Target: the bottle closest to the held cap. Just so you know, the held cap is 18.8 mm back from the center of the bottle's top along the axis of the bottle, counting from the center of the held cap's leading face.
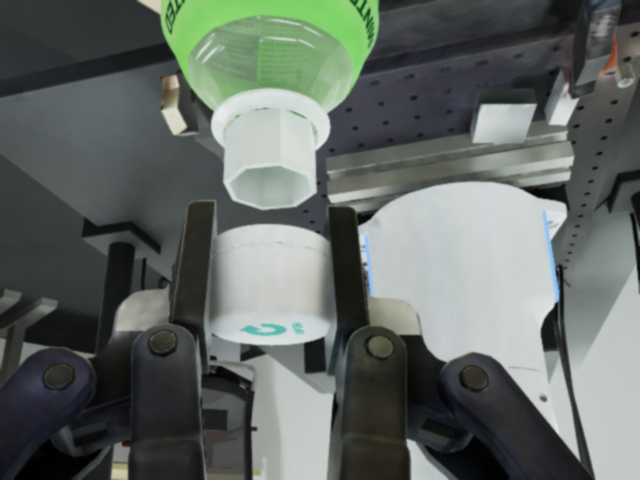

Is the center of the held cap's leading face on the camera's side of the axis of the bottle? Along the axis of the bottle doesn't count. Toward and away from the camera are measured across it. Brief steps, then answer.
Leading end at (271, 248), bottle at (270, 187)
Gap along the axis ≈ 18.8 mm
Pushed straight on, it lands at (271, 182)
Its miss has a component of 4.8 px towards the camera
Scale that way ≈ 1.96 px/mm
Offset = 4.8 / 1.96 = 2.4 mm
Answer: yes
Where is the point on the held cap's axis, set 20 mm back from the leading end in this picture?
(270, 327)
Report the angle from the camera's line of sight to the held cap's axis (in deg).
66°
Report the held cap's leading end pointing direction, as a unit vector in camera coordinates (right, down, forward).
[-0.02, -0.91, 0.41]
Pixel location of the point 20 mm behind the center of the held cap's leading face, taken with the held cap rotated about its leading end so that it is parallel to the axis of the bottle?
(271, 327)
